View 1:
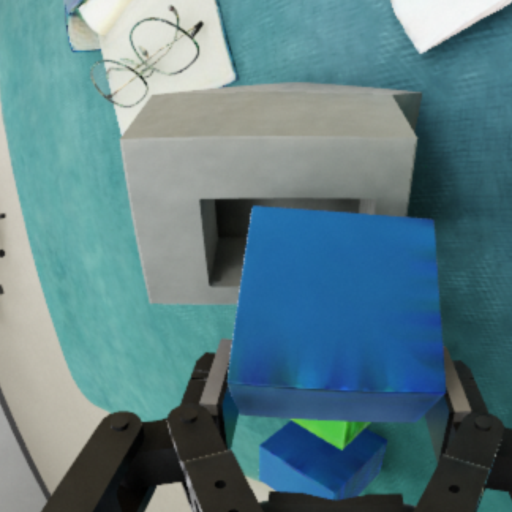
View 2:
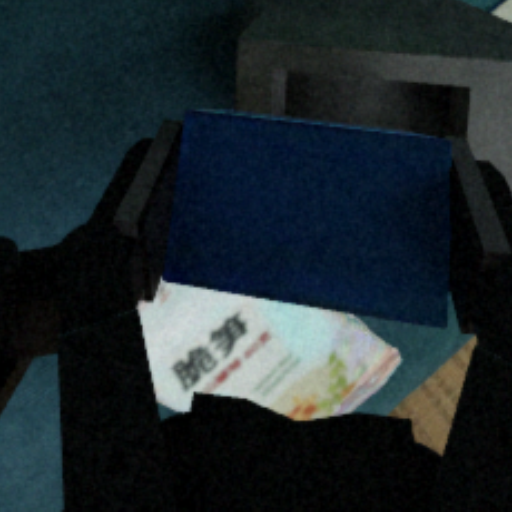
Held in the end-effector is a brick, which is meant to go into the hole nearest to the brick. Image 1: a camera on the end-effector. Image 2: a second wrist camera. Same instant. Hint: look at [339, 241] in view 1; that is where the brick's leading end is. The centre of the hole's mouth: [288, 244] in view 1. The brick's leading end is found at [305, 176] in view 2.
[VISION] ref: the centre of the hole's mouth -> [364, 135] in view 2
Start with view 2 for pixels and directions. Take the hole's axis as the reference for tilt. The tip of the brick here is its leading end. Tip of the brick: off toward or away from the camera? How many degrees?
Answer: Away, 22.9°
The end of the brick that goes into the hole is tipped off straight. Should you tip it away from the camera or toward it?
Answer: toward
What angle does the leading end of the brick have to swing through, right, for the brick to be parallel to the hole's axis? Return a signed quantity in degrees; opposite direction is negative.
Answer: 3.3
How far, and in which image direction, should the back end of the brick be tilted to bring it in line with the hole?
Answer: 3.3° to the left
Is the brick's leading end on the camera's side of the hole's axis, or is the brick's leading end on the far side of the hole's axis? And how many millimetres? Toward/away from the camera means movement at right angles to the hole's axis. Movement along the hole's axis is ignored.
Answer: Far side, 12.1 mm
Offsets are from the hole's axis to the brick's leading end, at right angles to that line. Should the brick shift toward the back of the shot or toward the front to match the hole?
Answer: Toward the front
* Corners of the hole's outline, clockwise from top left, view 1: [199, 198], [376, 198], [367, 284], [209, 286]
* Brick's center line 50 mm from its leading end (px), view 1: [336, 370]
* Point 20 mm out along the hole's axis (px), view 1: [288, 275]
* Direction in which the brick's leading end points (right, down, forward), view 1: [0.01, -0.83, 0.56]
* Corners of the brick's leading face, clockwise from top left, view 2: [221, 108], [403, 130], [397, 251], [207, 223]
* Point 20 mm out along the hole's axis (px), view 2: [363, 162]
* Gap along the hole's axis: 14.0 mm
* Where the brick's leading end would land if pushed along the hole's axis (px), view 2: [310, 157]
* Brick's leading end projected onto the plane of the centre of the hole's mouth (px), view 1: [336, 222]
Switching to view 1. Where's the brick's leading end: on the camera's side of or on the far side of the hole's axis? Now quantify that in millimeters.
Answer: Camera's side, 8.8 mm
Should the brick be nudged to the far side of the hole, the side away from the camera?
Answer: Yes
